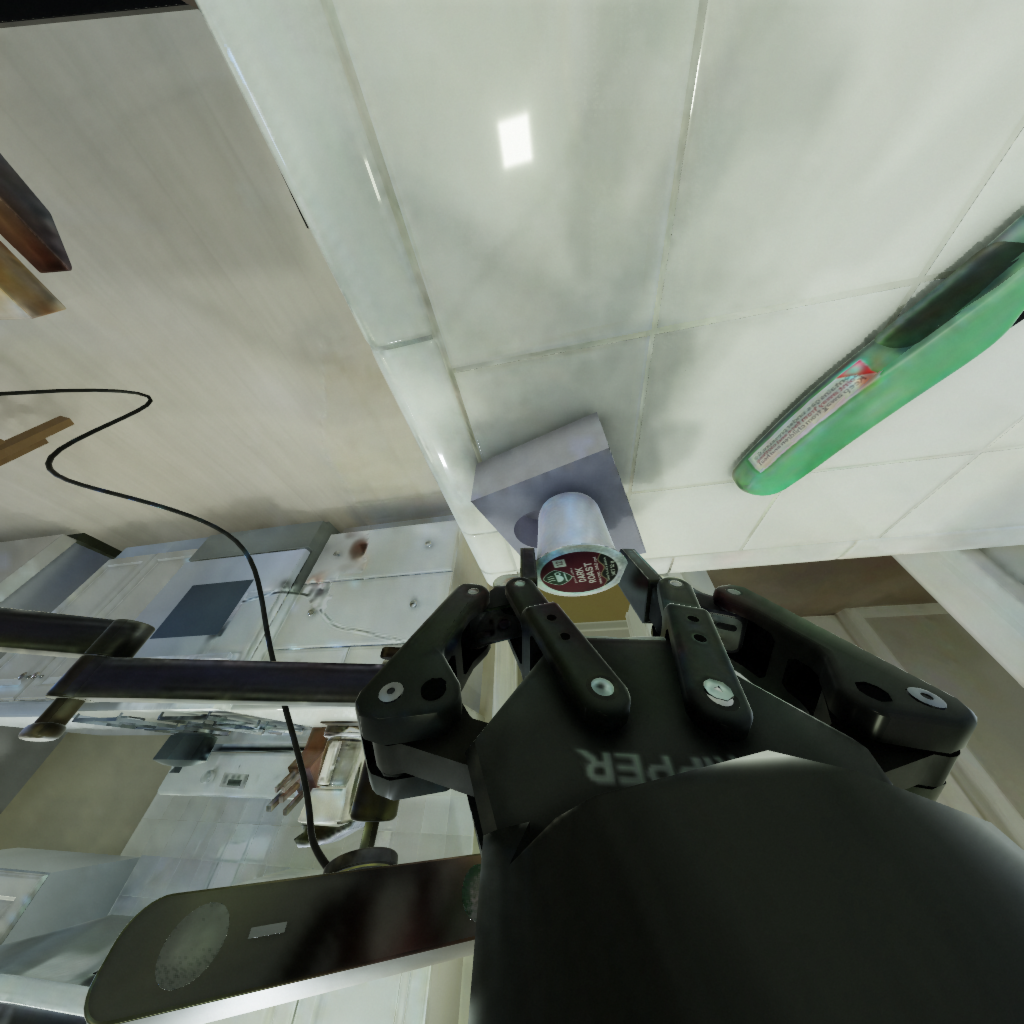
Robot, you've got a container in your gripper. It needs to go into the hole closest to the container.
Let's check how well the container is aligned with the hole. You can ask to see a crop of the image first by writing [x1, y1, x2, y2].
[510, 390, 710, 590]
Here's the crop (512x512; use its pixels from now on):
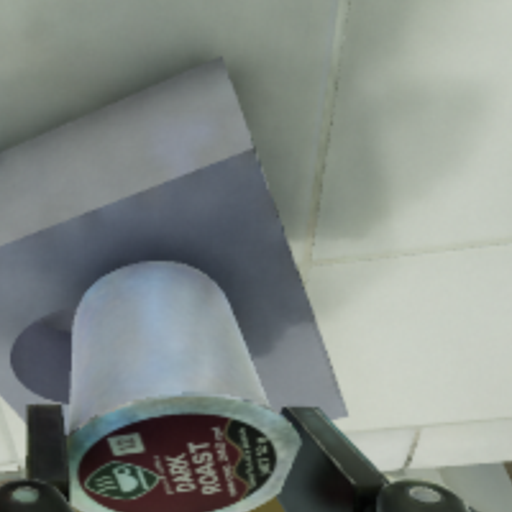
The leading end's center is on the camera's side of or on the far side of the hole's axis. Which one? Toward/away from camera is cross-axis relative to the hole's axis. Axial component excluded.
camera's side
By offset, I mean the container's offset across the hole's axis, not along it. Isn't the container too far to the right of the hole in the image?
Yes
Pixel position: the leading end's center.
(148, 309)
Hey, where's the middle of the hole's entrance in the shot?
(90, 359)
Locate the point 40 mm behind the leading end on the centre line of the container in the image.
(170, 446)
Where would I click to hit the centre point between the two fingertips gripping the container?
(165, 442)
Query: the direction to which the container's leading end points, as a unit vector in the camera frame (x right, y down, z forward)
[0.01, -0.73, 0.69]
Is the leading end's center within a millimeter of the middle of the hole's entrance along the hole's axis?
yes
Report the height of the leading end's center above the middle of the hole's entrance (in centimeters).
0.04 cm
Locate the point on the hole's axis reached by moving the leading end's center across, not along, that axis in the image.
(90, 360)
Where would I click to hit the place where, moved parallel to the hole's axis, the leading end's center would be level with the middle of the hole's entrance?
(148, 308)
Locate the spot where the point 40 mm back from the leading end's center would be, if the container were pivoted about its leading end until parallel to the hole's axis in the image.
(169, 448)
